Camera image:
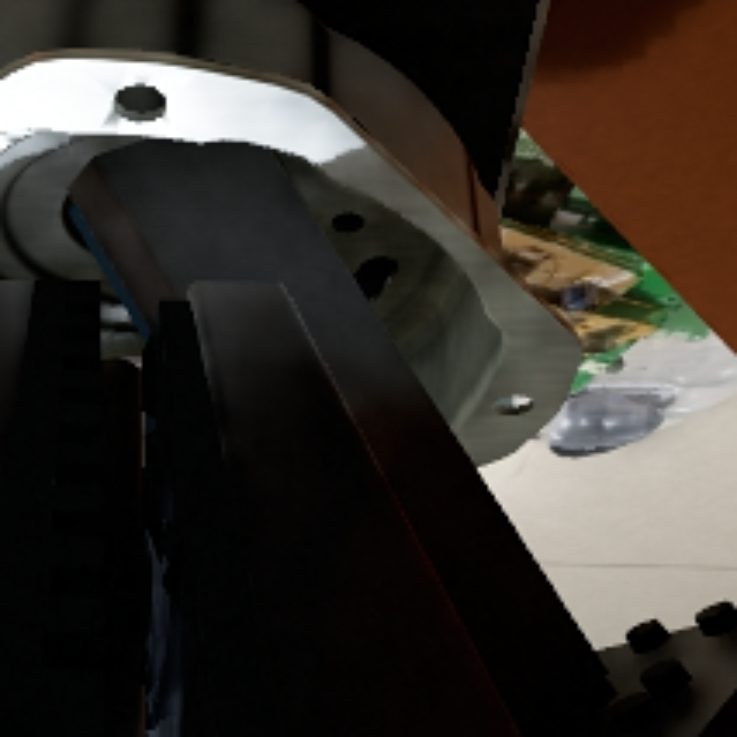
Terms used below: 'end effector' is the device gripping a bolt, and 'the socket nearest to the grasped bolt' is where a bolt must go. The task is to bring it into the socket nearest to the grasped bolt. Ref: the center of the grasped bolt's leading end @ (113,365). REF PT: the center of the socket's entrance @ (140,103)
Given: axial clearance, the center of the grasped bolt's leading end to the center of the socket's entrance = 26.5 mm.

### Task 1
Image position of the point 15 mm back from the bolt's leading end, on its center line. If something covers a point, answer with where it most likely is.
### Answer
(112,564)
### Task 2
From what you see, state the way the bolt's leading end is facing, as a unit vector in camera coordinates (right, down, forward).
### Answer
[0.01, -0.94, 0.35]
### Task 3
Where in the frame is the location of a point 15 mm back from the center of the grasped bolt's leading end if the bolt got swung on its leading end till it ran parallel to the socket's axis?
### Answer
(95,558)
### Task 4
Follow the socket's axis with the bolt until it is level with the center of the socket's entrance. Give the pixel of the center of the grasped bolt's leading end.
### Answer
(139,87)
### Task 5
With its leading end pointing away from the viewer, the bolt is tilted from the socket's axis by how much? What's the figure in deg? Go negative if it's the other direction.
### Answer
-5
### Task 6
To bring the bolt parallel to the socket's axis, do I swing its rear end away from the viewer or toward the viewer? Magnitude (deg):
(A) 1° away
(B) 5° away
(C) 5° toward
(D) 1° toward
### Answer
C
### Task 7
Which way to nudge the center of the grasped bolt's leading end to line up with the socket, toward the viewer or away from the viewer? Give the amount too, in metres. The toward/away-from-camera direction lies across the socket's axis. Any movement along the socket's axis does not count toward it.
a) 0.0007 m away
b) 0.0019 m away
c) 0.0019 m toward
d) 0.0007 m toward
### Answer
b
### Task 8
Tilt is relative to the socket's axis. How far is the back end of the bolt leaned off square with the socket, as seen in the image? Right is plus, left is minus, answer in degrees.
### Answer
5°
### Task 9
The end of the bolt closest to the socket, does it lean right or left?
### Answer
It leans left.
